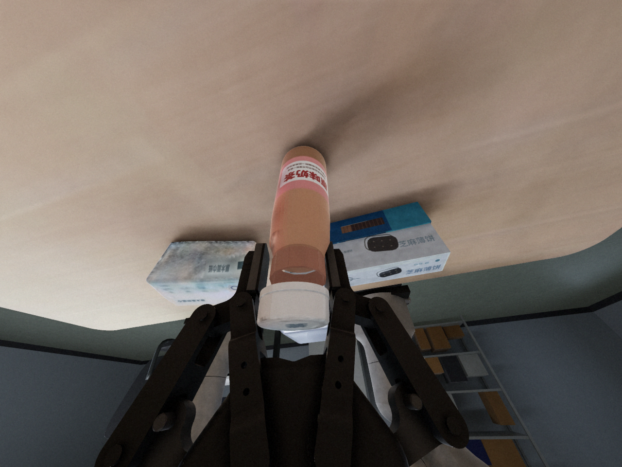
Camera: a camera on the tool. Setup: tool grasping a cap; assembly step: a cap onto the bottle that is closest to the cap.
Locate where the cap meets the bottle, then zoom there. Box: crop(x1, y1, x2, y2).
crop(240, 230, 350, 340)
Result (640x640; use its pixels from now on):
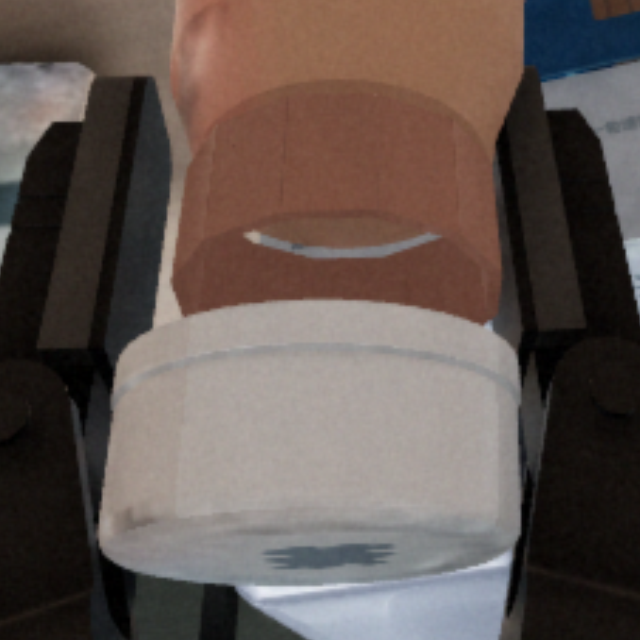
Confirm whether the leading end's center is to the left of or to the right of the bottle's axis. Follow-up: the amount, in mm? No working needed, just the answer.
left, 1.8 mm
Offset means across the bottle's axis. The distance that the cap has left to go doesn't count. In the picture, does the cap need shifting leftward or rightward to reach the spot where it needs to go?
It needs shifting rightward.
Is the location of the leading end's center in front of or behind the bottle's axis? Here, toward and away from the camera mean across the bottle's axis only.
behind
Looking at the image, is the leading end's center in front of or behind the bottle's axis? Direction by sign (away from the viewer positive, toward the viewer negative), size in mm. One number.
+2.6
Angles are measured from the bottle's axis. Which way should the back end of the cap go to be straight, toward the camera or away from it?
Toward the camera, by 7°.
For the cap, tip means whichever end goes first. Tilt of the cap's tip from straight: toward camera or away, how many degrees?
Toward, 7°
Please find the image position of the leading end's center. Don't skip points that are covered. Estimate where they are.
[320, 371]
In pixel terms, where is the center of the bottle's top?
[339, 300]
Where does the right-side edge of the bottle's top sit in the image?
[503, 300]
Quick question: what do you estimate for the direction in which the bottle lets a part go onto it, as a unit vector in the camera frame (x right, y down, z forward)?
[-0.04, -0.73, 0.68]
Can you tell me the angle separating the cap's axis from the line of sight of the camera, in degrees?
73 degrees
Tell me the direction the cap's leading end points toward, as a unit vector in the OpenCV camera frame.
[-0.03, -0.81, 0.58]
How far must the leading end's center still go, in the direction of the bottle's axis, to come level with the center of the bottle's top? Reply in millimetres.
6.6 mm
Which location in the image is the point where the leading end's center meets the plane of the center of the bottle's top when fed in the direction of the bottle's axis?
[321, 312]
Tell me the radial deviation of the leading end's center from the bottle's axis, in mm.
3.2 mm
